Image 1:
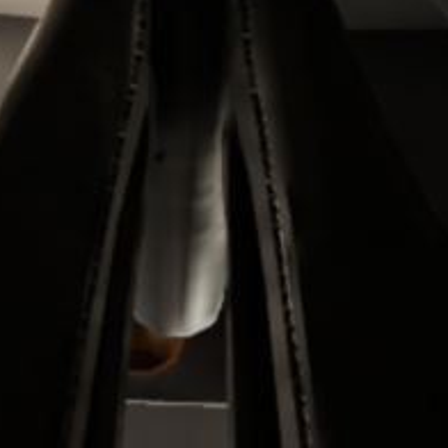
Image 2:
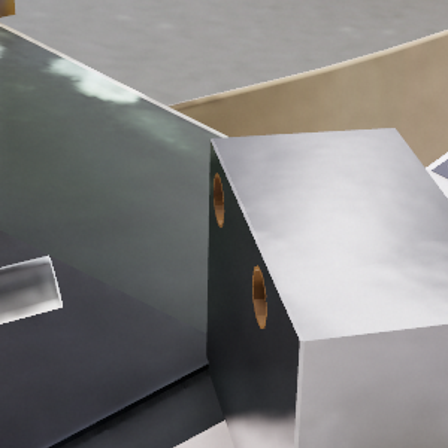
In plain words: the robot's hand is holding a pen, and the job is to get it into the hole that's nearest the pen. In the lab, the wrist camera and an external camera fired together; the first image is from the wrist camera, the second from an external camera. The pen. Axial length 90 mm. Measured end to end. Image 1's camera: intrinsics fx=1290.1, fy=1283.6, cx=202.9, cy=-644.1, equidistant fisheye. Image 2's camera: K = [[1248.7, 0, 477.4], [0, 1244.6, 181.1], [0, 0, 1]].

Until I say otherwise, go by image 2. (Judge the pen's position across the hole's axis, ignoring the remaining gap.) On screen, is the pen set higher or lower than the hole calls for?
higher
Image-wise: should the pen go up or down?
Down
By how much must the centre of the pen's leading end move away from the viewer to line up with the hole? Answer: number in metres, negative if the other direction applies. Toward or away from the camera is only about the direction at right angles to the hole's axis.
0.000
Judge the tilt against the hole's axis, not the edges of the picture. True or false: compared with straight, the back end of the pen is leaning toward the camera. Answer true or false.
false
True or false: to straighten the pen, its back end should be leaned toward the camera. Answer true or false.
true
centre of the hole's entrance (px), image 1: (137, 334)
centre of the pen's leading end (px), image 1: (175, 299)
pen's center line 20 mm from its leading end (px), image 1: (181, 203)
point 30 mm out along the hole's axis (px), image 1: (139, 267)
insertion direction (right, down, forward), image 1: [-0.05, 0.85, 0.52]
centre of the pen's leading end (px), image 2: (55, 281)
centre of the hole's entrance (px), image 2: (259, 297)
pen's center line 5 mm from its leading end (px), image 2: (26, 289)
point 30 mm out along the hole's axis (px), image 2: (91, 315)
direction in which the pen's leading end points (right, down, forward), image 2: [0.93, -0.24, 0.29]
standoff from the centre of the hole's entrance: 0.035 m
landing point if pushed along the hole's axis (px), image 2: (255, 262)
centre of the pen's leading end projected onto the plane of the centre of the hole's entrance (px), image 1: (166, 373)
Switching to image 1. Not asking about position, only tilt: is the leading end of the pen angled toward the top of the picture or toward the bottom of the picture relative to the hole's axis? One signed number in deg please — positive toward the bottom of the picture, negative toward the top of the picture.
11
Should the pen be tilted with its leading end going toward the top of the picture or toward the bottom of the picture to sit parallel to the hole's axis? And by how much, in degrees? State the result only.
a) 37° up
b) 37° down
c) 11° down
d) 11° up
d
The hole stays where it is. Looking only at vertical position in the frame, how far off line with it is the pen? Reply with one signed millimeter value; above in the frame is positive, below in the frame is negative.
-5 mm
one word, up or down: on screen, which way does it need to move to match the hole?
up
